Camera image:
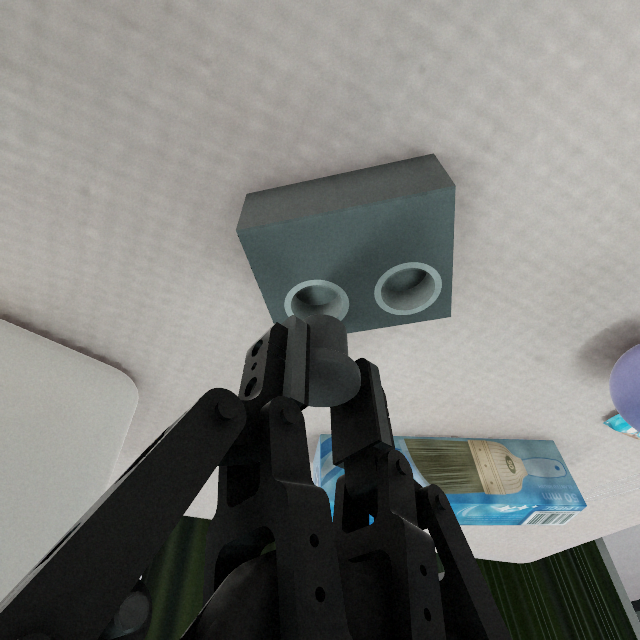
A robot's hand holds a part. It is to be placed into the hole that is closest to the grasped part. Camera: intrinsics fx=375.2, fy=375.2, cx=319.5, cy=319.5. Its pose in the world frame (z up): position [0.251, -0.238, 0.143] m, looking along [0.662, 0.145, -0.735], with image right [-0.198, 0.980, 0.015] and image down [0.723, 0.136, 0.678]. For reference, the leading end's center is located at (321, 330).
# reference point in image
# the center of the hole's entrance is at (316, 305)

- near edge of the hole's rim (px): (316, 285)
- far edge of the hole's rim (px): (317, 324)
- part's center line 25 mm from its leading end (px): (319, 380)
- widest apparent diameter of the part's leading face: 51 px
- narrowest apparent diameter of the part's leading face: 35 px
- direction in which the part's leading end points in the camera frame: [0.03, -0.71, 0.70]
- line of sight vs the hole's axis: 41°
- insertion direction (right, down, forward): [-0.02, -0.68, 0.74]
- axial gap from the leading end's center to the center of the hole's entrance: 18 mm
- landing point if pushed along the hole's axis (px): (320, 303)

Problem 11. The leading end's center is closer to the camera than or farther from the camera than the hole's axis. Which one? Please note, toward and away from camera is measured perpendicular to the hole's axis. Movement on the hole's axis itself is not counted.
closer

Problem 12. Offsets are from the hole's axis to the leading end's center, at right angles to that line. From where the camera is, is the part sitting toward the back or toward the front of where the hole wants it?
front

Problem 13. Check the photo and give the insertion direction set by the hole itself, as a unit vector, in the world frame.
[0.00, 0.00, -1.00]

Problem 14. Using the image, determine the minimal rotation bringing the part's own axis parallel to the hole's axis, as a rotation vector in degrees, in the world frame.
[-2, -3, 0]

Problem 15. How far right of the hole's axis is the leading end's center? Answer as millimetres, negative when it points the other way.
2

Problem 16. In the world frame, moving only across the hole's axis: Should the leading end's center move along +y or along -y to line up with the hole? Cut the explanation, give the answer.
-y

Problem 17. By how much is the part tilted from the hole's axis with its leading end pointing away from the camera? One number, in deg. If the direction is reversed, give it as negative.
-2

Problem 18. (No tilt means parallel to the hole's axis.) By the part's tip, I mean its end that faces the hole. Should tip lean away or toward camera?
away

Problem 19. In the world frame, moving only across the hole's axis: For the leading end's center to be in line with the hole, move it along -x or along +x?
+x
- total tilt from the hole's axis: 4°
